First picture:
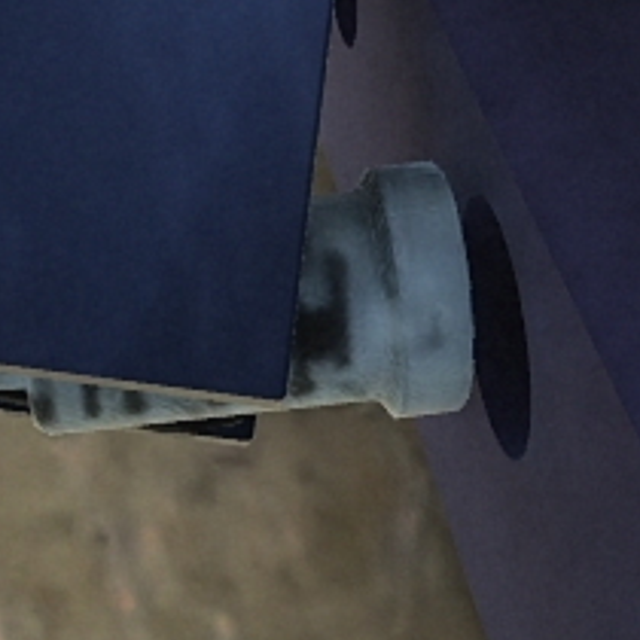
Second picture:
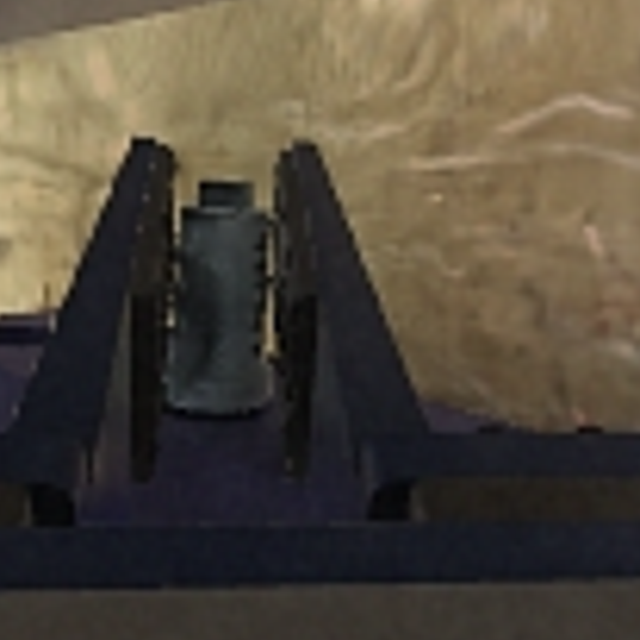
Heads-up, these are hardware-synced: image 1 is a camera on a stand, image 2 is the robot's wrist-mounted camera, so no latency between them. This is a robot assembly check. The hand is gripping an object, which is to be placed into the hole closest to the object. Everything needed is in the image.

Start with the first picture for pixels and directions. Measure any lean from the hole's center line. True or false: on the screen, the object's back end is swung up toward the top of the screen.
True
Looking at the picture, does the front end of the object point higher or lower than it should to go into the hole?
lower
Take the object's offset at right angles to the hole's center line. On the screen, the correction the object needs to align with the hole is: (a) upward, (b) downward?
(b) downward
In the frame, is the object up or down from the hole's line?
It's up from the line in the frame.
